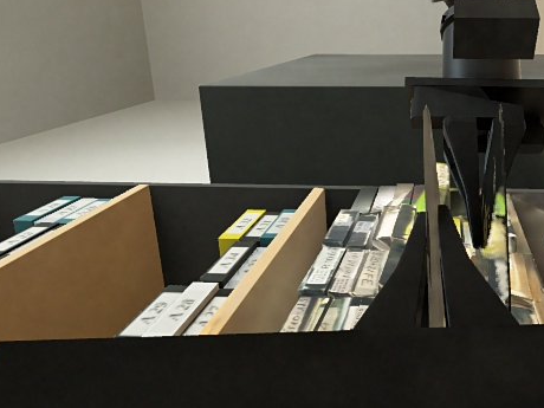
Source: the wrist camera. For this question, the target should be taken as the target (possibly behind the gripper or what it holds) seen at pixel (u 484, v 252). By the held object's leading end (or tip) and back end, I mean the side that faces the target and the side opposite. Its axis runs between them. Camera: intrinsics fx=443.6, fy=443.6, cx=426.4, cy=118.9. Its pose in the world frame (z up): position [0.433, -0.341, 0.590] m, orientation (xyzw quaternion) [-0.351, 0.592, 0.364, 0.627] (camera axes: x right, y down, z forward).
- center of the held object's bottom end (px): (440,243)
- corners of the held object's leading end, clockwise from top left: (430,107), (439,184), (445,310), (442,398)
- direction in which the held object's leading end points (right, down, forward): [1.00, -0.05, -0.03]
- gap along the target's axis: 23 mm
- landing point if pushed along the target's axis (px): (485,245)
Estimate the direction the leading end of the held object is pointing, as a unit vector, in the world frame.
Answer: [0.06, -0.01, -1.00]
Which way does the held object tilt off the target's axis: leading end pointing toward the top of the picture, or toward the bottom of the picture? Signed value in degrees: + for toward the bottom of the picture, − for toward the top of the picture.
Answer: -3
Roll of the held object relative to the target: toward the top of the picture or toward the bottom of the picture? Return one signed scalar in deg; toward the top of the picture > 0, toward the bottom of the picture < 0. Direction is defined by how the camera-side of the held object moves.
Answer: -13
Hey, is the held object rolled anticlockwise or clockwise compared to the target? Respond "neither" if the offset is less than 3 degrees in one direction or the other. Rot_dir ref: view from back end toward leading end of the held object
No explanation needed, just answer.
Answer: clockwise
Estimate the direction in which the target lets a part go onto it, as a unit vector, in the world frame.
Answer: [0.00, 0.00, -1.00]
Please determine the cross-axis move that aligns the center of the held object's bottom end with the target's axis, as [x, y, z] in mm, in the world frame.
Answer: [-0.7, 12.7, 0.0]
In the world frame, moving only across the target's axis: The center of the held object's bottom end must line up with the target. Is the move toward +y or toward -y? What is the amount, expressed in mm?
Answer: Unclear from this view: probably between 11 mm +y and 23 mm +y. A closer look or another angle would help.
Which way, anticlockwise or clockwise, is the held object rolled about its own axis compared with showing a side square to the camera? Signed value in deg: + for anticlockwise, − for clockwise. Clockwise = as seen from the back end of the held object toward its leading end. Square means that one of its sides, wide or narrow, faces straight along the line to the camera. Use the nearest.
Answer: 1
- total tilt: 3 degrees
